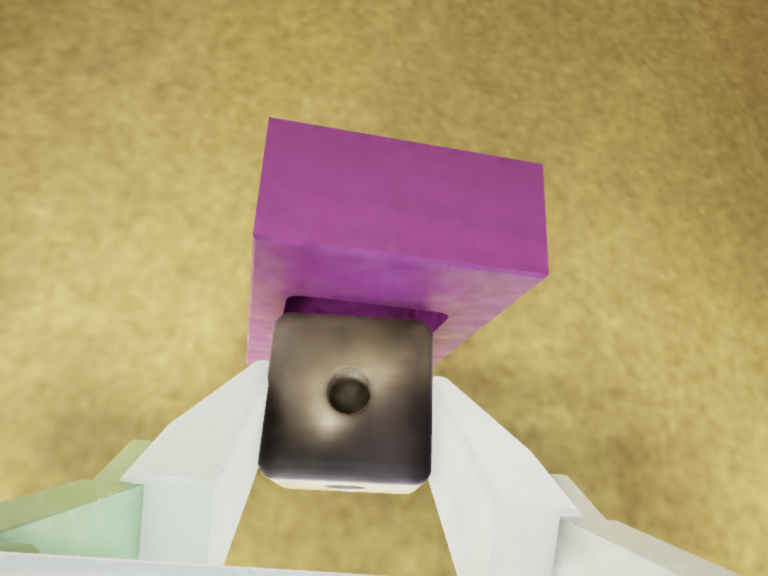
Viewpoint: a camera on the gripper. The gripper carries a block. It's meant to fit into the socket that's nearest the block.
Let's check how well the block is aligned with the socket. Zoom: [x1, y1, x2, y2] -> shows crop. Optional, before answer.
[140, 210, 450, 520]
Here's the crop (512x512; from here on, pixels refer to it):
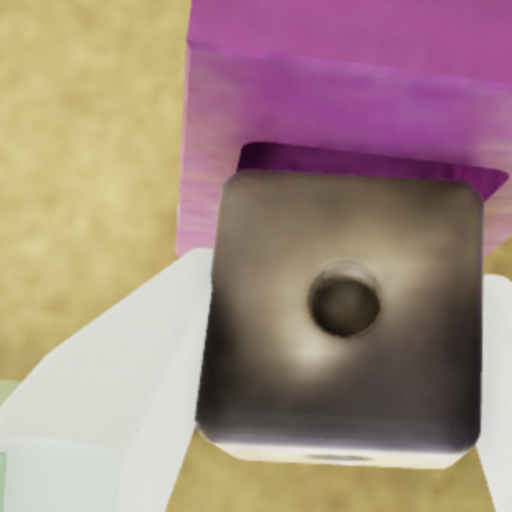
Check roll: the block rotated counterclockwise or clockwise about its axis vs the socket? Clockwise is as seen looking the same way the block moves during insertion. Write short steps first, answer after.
Across its leading end, its midline runs from (239, 201) to (470, 213)
Matched to the socket, that would run from (239, 194) to (466, 219)
So it's rolled about 11° counterclockwise
So: counterclockwise
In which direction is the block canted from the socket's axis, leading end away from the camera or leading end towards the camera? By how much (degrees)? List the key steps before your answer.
If it were straight, the block would be seen about 73° from end-on
It's seen about 73° from end-on
Its tail end leans 73 - 73 = 0°
So: 0°
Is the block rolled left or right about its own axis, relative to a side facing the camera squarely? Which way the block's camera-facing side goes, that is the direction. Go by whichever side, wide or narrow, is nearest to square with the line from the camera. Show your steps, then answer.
Across its leading end, its midline runs from (239, 201) to (470, 213)
Square to the camera, that would run from (239, 200) to (469, 214)
So it's rolled about 2° left
So: left
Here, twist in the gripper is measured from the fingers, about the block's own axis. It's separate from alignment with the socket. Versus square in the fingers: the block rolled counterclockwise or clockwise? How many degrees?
counterclockwise, 4°
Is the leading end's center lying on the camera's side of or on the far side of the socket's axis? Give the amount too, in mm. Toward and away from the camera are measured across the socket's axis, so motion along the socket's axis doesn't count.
camera's side, 1.9 mm
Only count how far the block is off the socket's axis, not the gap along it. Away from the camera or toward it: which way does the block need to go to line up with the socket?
away
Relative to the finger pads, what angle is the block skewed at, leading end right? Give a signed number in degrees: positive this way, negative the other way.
-1
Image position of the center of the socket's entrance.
(358, 195)
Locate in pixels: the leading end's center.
(355, 207)
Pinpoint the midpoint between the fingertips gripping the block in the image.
(344, 325)
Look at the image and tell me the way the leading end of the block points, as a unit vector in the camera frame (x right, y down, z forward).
[0.04, -0.93, 0.37]
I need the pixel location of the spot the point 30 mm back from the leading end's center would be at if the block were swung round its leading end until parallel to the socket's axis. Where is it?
(341, 420)
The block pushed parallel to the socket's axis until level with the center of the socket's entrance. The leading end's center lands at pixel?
(356, 191)
